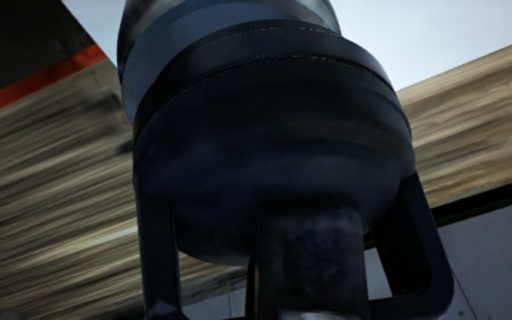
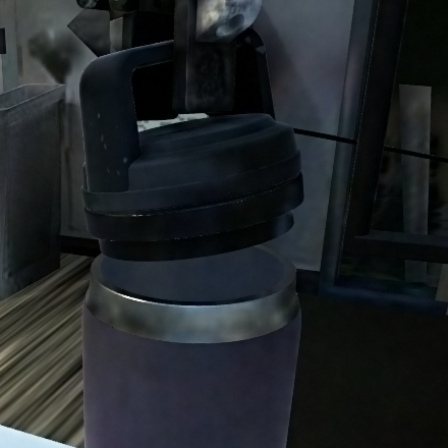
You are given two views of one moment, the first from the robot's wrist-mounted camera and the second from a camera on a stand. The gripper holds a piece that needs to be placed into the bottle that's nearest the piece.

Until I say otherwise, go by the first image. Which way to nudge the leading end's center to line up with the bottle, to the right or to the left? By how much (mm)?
Left, 7 mm

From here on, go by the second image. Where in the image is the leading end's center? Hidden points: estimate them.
(192, 234)

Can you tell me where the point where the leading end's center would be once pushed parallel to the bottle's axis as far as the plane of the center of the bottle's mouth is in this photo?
(190, 274)

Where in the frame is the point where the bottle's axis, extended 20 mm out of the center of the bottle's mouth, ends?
(191, 217)

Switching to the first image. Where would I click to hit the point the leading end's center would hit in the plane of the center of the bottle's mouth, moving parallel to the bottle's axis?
(254, 83)

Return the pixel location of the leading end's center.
(260, 113)

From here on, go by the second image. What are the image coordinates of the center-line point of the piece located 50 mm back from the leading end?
(176, 98)

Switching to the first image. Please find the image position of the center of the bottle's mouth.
(237, 99)

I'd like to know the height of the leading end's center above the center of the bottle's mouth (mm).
16 mm

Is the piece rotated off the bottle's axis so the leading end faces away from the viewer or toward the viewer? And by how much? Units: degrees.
Toward, 10 degrees

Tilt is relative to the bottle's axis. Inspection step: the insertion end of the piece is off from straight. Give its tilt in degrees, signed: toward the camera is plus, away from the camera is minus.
10°

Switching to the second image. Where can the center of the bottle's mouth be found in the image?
(189, 265)

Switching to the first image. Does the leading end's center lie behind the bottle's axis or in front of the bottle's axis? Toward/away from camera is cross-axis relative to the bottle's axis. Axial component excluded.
In front

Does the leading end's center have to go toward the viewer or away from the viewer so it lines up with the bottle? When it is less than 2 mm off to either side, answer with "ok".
Away

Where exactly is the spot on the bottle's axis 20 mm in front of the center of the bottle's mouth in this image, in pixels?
(242, 137)

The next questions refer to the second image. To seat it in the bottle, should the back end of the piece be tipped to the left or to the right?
right

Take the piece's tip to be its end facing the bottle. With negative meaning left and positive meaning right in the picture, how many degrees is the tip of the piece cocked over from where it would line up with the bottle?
9°
